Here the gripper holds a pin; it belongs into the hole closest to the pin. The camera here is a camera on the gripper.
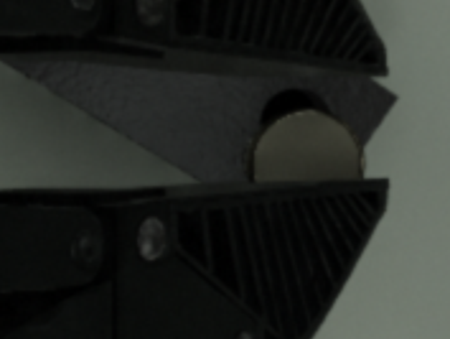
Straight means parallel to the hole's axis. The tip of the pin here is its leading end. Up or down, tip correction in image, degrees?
Up 3°

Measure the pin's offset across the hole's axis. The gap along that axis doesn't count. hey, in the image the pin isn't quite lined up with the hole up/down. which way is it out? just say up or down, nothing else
down

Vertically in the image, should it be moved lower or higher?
Higher

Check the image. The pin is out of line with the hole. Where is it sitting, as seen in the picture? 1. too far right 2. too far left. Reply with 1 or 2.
2
